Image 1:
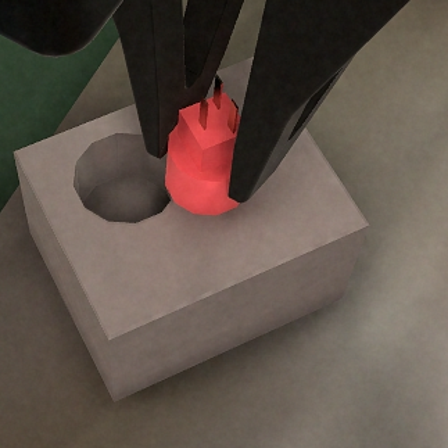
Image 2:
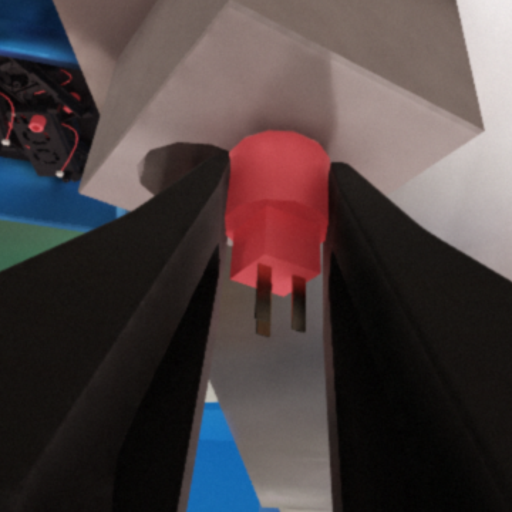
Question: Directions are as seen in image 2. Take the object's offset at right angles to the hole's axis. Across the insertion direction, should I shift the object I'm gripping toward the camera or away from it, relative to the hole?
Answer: I should shift it away from the camera.
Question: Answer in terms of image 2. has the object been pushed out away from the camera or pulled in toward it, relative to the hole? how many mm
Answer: pulled in toward the camera, 9.1 mm
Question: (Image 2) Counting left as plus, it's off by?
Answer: -13.9 mm
